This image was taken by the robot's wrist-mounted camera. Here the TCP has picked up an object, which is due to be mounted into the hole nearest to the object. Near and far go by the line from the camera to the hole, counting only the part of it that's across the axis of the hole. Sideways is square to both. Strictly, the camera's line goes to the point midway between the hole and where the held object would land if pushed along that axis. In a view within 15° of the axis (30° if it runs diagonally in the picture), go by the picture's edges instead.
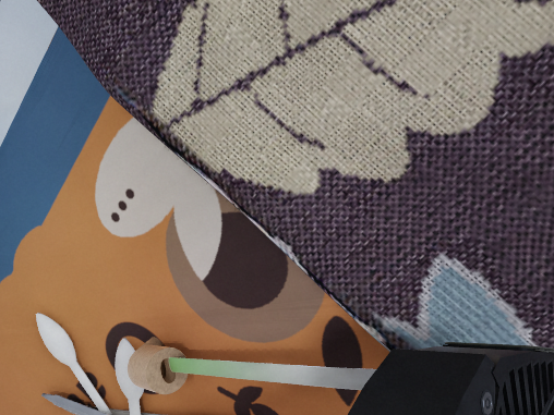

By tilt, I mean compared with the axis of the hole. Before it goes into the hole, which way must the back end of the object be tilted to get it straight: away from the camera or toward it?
The back end must be tilted 10° toward the camera.

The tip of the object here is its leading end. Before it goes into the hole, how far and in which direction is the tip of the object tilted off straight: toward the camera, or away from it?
10° toward the camera

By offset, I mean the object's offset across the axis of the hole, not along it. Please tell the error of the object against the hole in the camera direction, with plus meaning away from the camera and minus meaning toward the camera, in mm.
-2 mm

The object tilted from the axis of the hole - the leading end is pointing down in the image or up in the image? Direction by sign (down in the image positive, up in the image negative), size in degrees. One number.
4
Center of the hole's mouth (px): (168, 370)
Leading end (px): (170, 364)
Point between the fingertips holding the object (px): (523, 374)
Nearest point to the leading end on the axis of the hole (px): (172, 371)
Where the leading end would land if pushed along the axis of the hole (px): (166, 363)
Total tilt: 10°
